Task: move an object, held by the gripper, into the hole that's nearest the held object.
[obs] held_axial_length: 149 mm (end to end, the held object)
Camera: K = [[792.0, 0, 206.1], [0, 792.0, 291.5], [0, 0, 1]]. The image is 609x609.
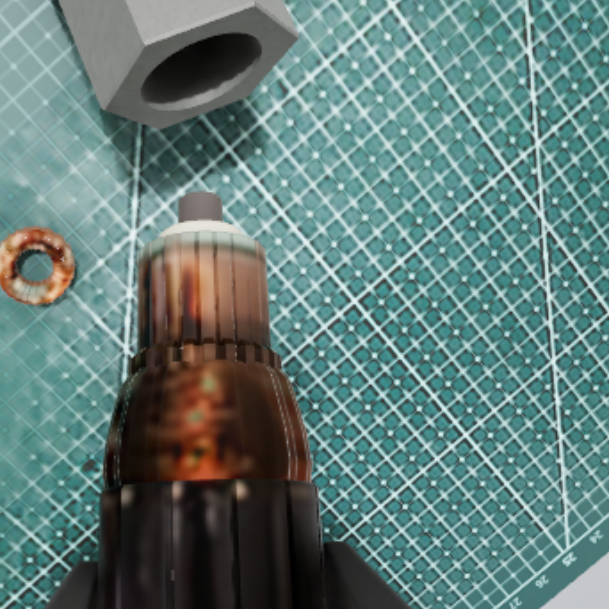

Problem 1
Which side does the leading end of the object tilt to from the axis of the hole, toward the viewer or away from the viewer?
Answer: away

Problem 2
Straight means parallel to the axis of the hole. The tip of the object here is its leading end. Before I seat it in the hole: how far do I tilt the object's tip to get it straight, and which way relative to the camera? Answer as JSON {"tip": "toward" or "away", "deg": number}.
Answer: {"tip": "toward", "deg": 9}

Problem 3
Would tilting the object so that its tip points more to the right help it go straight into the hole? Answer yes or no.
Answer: no

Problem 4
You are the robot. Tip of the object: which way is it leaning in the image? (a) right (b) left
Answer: a

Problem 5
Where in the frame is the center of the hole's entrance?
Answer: [202, 74]

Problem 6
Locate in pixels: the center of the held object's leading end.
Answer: [200, 199]

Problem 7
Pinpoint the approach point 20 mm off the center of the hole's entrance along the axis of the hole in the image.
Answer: [250, 185]

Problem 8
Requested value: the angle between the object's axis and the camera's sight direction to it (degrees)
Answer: 65

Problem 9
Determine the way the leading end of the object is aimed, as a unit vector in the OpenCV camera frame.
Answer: [-0.03, -0.95, 0.31]

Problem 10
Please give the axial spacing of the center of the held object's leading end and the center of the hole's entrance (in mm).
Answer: 19

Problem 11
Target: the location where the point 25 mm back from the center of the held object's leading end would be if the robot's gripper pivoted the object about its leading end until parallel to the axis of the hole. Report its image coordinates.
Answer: [262, 349]

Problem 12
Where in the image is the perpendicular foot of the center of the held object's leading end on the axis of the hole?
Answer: [248, 180]
